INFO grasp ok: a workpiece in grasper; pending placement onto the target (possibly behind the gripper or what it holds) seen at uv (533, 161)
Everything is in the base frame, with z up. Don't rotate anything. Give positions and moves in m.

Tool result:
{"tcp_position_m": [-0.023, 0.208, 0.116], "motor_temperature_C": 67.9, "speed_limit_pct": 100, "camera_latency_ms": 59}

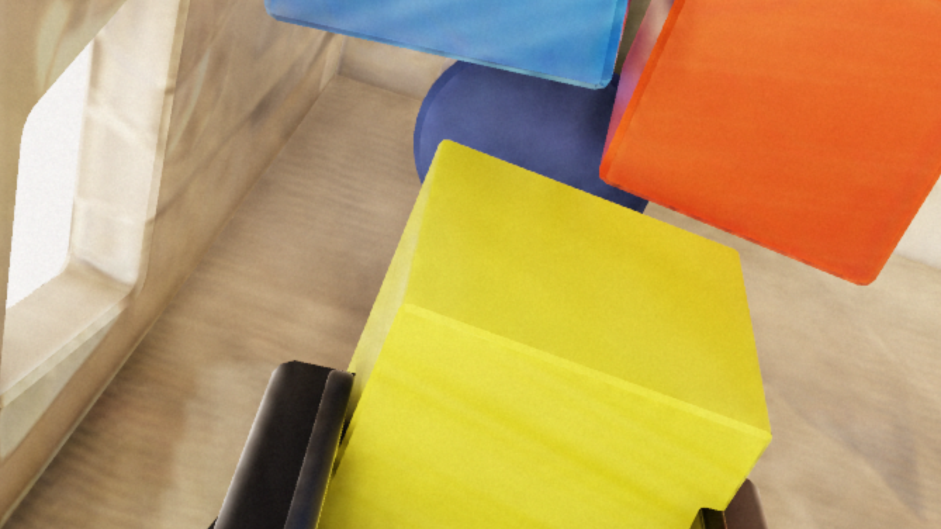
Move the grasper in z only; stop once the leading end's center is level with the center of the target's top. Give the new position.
[-0.023, 0.208, 0.084]
